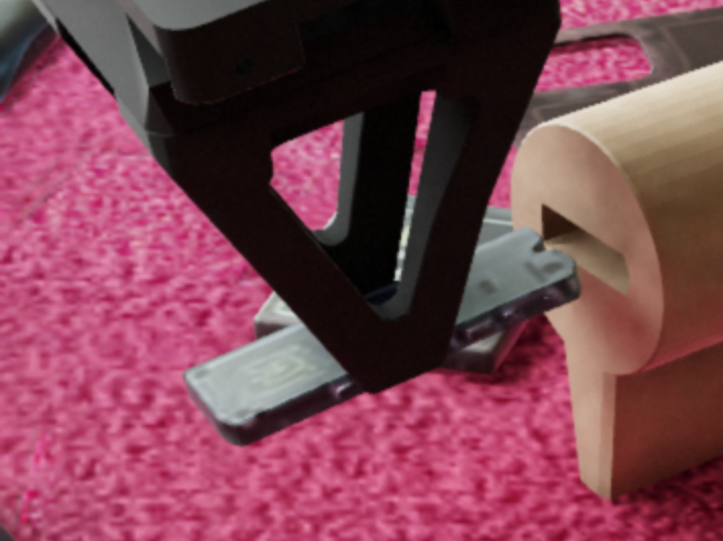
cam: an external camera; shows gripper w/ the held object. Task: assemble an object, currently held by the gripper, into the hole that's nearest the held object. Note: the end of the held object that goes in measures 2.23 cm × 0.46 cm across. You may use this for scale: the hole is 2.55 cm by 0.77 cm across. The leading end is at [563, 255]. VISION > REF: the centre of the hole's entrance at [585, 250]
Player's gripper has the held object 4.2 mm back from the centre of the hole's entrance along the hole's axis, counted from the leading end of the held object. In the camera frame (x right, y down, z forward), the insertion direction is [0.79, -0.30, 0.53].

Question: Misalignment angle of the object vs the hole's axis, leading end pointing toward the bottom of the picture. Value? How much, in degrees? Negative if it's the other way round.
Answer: -4
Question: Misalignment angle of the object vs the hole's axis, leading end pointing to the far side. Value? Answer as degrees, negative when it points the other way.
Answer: -15
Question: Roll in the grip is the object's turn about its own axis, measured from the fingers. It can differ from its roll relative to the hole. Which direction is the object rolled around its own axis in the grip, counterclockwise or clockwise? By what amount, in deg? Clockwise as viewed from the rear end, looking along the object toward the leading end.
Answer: 4° counterclockwise
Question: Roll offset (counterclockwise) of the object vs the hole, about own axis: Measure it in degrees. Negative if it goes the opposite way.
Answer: 3
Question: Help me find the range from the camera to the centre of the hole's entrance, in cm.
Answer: 74.6 cm
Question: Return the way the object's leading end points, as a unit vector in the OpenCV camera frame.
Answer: [0.87, -0.39, 0.29]
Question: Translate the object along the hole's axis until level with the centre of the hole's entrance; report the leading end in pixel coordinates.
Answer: [583, 248]
